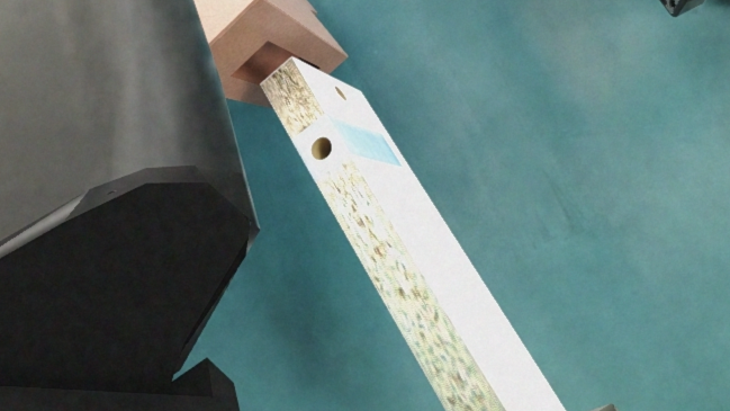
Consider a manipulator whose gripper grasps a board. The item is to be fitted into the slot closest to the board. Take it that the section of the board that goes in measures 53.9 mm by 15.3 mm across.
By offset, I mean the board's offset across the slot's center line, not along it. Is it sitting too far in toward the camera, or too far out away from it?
Too far out away from it
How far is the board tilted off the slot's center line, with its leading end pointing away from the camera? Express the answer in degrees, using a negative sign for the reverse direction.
+11
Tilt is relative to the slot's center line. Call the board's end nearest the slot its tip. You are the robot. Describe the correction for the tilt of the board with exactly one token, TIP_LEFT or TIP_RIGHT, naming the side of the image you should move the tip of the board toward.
TIP_LEFT
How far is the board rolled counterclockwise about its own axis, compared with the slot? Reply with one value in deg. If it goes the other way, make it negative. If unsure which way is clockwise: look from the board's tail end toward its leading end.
+6
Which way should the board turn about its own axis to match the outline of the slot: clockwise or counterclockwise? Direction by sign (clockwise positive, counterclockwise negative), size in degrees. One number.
+6
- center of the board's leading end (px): (315, 87)
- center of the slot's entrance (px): (280, 71)
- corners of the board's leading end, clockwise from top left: (259, 84), (291, 56), (360, 90), (333, 112)
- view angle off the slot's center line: 69°
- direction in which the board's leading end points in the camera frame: [-0.50, -0.81, 0.31]
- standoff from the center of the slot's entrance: 12.8 mm
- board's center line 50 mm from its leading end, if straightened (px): (395, 188)
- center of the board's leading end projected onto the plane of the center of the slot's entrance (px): (295, 63)
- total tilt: 13°
